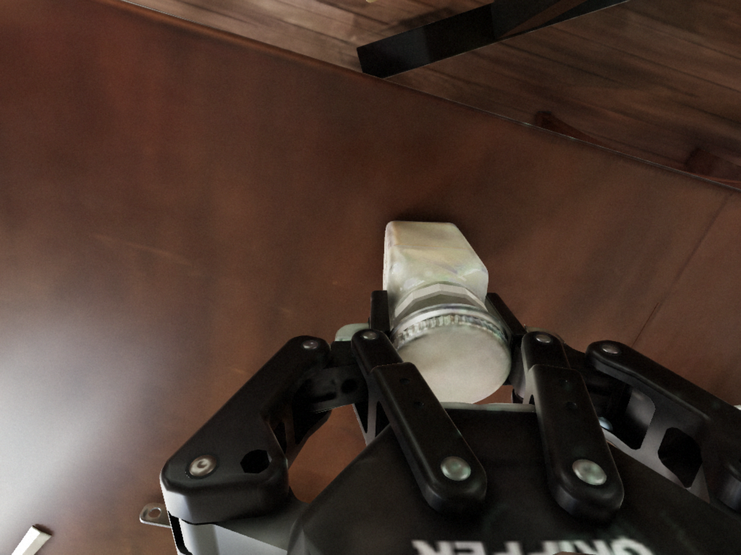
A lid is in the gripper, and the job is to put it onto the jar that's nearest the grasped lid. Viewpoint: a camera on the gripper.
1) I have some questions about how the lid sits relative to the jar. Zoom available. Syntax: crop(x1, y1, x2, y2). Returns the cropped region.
crop(370, 280, 550, 460)
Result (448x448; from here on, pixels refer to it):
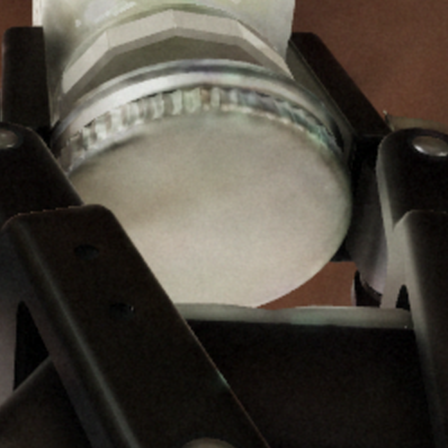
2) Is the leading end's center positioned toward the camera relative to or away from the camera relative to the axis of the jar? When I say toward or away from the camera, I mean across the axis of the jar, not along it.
Away
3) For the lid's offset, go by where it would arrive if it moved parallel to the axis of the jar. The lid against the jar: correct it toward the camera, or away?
toward the camera
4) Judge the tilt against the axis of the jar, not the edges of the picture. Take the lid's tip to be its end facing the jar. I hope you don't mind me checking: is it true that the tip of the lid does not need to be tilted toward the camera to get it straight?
Yes
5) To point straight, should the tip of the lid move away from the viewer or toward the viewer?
away
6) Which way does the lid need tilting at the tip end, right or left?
Left
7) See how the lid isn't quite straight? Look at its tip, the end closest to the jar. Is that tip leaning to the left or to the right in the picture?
Right
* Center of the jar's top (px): (180, 143)
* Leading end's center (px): (187, 174)
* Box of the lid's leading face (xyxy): [36, 55, 343, 272]
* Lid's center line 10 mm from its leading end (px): (197, 226)
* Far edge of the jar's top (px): (208, 243)
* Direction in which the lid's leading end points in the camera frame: [0.02, -0.57, 0.82]
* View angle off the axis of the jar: 32°
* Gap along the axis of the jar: 5.7 mm
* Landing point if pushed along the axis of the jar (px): (181, 153)
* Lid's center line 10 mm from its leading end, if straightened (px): (199, 213)
